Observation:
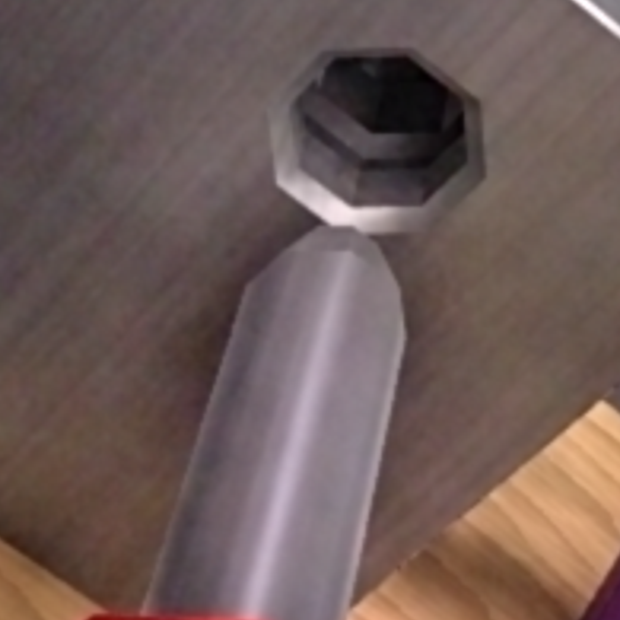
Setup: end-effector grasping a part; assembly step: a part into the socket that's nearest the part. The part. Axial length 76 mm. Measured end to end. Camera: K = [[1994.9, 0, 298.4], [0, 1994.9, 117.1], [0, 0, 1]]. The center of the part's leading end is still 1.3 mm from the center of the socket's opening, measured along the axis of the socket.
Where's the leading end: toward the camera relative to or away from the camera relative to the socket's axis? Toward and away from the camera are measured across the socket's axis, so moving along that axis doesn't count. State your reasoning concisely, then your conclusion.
Leading end at [341, 253], socket at [378, 142]
Gap along the axis ≈ 1.3 mm
Pushed straight in, it lands at [344, 241]
Its miss has a component of 103.1 px away from the camera
Scale that way ≈ 15.84 px/mm
Offset = 103.1 / 15.84 = 6.5 mm
Answer: Away
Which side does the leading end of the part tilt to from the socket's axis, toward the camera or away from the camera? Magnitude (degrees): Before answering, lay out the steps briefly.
If it were straight, the part would be seen about 34° from end-on
It's seen about 38° from end-on
Its rear end leans 38 - 34 = 4° away from the camera, so its leading end points toward the camera
Answer: Toward, 4 degrees
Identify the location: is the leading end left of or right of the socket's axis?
Left
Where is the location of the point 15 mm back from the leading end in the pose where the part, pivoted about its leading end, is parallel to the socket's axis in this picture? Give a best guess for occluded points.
[304, 427]
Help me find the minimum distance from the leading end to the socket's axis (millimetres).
6.5 mm
